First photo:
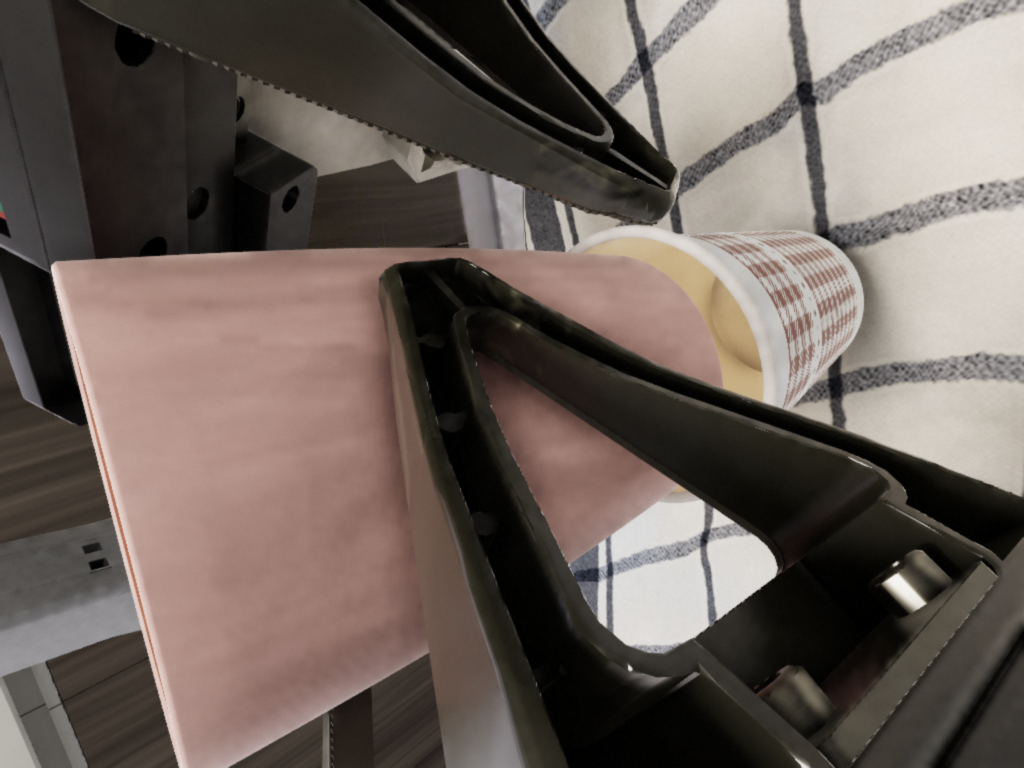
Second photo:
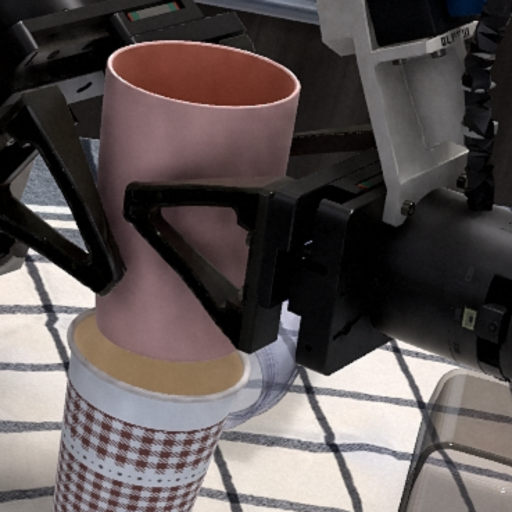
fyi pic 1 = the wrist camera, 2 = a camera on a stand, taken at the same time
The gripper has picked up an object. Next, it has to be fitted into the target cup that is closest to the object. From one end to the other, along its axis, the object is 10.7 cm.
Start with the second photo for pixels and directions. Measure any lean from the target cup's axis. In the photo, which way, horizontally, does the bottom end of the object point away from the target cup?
Right
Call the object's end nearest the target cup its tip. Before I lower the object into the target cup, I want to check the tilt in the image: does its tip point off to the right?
Yes
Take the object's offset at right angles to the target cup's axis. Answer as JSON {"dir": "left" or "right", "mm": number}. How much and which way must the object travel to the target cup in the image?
{"dir": "left", "mm": 2.2}
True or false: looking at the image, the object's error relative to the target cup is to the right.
True
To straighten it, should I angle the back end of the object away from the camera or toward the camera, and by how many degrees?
Toward the camera, 3 degrees
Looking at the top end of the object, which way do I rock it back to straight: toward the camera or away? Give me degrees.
Toward the camera, 3°
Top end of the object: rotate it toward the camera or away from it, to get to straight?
Toward
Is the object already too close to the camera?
No
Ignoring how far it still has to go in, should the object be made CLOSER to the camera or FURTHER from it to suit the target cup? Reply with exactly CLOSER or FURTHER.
CLOSER
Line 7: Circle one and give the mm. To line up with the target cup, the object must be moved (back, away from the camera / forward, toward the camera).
Forward, toward the camera, 1.7 mm
